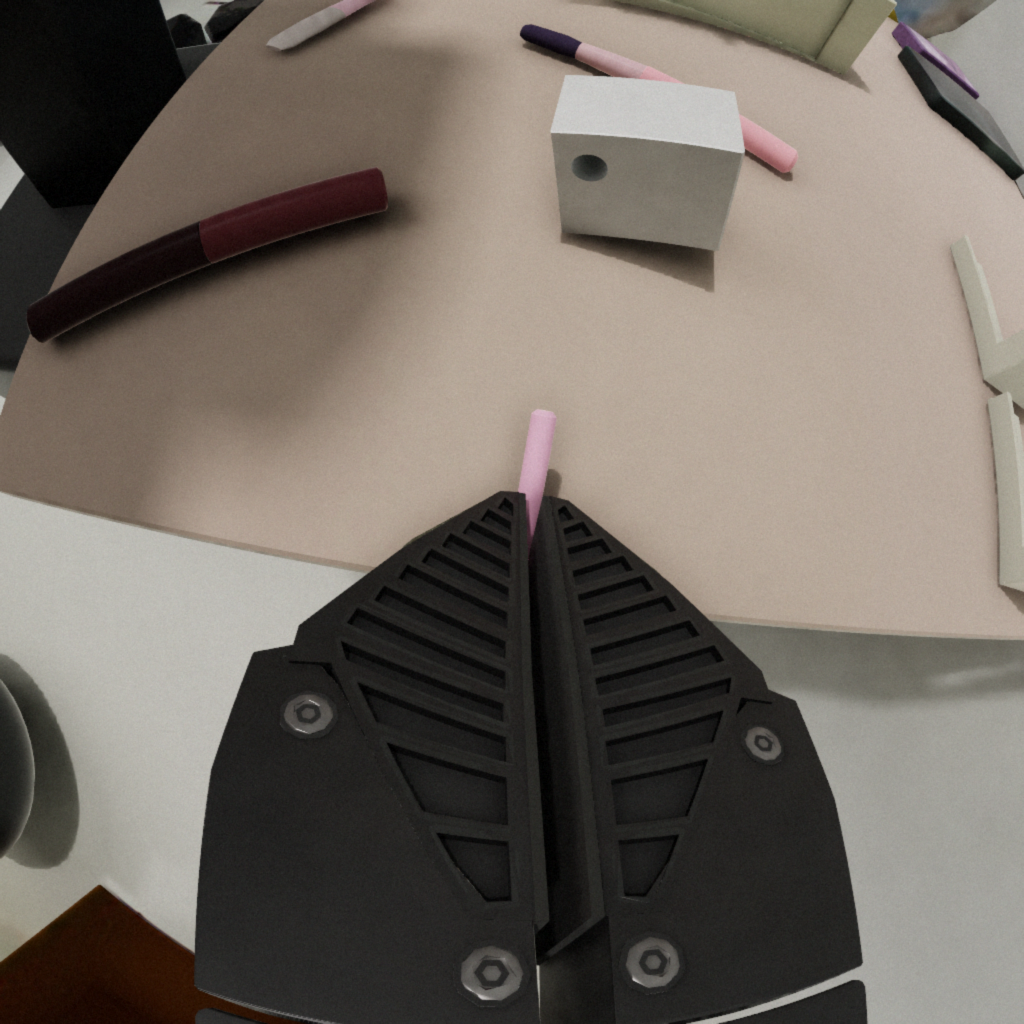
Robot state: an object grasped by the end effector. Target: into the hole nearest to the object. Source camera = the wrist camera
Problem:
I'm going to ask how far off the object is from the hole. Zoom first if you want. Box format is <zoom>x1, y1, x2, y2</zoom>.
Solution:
<zoom>300, 40, 890, 630</zoom>
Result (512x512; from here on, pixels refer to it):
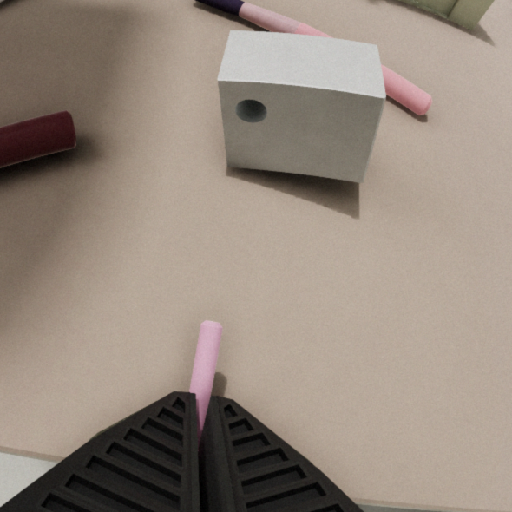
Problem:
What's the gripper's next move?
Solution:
Swing the object's tail end 27° closer to the camera, pivoting on its leading end. Then push it straight in.
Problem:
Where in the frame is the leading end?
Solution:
(212, 321)
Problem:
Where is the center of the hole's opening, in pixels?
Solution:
(251, 111)
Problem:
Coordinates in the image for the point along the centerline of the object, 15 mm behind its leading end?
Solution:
(199, 395)
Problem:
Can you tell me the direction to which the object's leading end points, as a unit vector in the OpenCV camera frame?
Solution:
[0.16, -0.95, -0.27]
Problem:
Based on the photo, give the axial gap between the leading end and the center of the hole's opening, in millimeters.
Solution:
62.4 mm
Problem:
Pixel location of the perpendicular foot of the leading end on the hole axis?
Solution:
(214, 321)
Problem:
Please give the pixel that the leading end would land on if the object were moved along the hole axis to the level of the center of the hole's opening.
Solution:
(249, 112)
